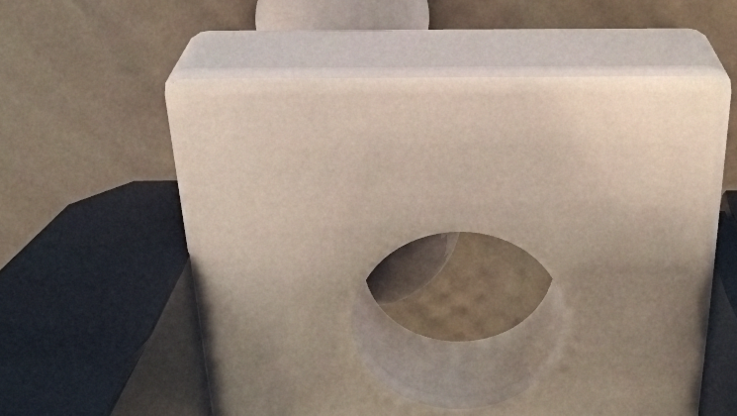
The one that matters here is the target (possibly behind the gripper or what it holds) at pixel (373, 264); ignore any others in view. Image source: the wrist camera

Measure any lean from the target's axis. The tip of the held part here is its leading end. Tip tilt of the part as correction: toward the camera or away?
As correction, the tip should be tilted 3° toward the camera.

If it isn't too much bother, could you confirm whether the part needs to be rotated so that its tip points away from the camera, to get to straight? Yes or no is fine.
No

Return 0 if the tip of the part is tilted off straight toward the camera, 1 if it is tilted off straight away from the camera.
1

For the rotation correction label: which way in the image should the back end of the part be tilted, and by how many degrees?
Right, 7°

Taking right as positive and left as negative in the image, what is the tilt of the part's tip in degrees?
7°

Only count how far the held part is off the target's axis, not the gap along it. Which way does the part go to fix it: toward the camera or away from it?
Away from the camera, 3 mm.

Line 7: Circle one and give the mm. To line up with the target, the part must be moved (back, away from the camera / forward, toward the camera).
Back, away from the camera, 3 mm

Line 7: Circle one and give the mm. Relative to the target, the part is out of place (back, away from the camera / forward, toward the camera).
Forward, toward the camera, 3 mm

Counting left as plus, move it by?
8 mm

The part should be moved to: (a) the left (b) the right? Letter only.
a

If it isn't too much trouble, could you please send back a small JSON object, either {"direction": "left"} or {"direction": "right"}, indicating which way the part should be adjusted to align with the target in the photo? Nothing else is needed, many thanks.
{"direction": "left"}
